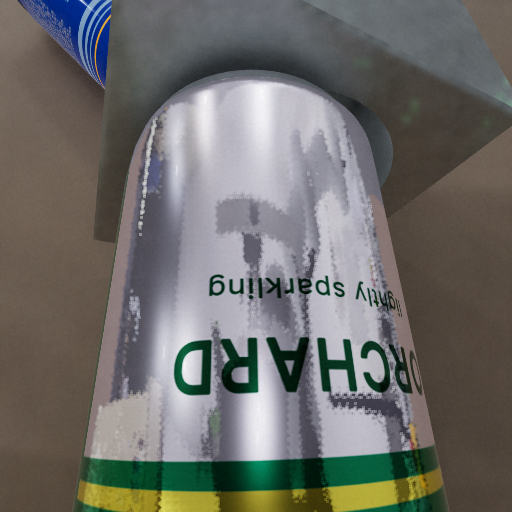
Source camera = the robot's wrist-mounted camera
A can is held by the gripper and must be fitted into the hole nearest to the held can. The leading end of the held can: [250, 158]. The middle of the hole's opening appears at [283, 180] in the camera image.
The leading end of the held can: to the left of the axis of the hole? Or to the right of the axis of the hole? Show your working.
Leading end at [250, 158], hole at [283, 180]
Gap along the axis ≈ 3.6 mm
Pushed straight in, it lands at [250, 147]
Its miss has a component of 30.7 px left
Scale that way ≈ 3.87 px/mm
Offset = 30.7 / 3.87 = 7.9 mm
Answer: left

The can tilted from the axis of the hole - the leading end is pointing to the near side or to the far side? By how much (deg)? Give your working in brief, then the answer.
Leading end at [250, 158]
50 mm back along its center line: [256, 380]
If it were straight, that would be at [258, 378]
The difference has a component of 2.8 px to the far side
At about 1.01 px/mm, that's 2.8 / 1.01 = 2.8 mm
Its tail end leans asin(2.8 / 50) = 3° that way, so its leading end points to the near side
Answer: 3 degrees to the near side

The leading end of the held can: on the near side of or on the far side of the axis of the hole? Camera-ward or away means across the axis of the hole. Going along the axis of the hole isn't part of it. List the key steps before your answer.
Leading end at [250, 158], hole at [283, 180]
Gap along the axis ≈ 3.6 mm
Pushed straight in, it lands at [250, 147]
Its miss has a component of 35.5 px to the near side
Scale that way ≈ 2.7 px/mm
Offset = 35.5 / 2.7 = 13.1 mm
Answer: near side
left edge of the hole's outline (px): [180, 188]
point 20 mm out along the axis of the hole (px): [289, 243]
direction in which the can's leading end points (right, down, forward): [-0.03, -0.91, 0.42]
